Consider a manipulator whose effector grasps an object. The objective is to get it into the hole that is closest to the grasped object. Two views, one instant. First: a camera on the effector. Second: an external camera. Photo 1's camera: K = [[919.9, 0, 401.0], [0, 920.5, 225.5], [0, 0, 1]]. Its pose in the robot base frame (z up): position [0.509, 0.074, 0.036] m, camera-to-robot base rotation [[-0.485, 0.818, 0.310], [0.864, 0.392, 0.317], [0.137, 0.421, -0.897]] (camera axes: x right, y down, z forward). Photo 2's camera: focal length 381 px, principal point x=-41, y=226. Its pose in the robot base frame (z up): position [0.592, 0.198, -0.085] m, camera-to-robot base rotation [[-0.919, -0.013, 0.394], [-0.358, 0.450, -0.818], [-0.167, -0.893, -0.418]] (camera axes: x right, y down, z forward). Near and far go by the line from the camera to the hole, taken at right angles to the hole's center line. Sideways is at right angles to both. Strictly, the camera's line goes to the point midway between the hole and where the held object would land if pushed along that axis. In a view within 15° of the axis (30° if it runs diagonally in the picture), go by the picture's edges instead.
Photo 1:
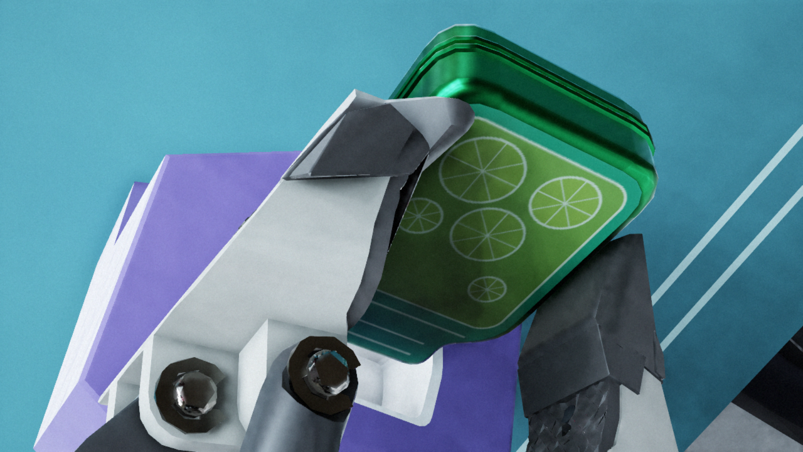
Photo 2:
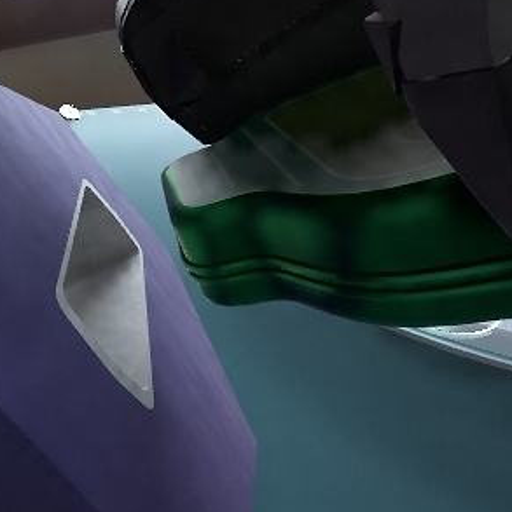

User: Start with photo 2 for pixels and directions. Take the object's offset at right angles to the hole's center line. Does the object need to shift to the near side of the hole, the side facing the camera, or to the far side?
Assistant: far
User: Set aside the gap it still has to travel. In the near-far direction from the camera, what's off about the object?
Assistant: It's too near the camera.
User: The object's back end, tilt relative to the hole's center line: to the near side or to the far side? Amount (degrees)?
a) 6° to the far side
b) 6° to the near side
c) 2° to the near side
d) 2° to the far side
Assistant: a
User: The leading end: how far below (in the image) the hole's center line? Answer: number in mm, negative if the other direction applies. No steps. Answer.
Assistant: -0.2
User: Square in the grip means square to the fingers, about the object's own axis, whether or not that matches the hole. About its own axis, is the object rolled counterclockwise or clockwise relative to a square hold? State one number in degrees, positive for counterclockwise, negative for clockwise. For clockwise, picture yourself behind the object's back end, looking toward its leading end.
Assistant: 1
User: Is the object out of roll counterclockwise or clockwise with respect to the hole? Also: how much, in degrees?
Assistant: counterclockwise, 2°
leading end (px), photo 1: x=366, y=320
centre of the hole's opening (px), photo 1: x=336, y=339
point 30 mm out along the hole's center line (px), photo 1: x=406, y=281
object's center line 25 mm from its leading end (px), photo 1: x=432, y=245
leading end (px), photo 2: x=174, y=233
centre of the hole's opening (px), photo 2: x=110, y=265
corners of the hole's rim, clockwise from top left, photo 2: x=86, y=181, x=139, y=246, x=149, y=403, x=59, y=299
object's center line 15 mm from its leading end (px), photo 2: x=282, y=203
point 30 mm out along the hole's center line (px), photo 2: x=290, y=178
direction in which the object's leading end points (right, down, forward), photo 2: [-0.79, 0.32, 0.52]
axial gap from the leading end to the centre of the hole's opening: 12.7 mm
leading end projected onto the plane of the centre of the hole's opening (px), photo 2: x=108, y=265
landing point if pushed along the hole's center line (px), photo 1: x=338, y=342
